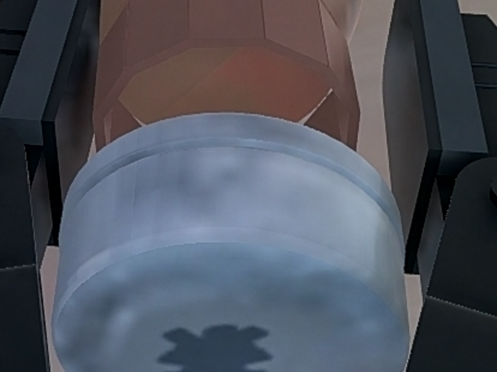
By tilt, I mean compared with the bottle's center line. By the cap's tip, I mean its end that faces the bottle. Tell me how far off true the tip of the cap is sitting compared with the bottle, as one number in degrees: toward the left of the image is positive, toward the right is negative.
-3°
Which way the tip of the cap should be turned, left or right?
It should be turned to the left.
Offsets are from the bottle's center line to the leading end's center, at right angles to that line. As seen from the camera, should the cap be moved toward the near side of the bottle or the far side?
near
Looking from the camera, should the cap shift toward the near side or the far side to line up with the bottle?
Near side
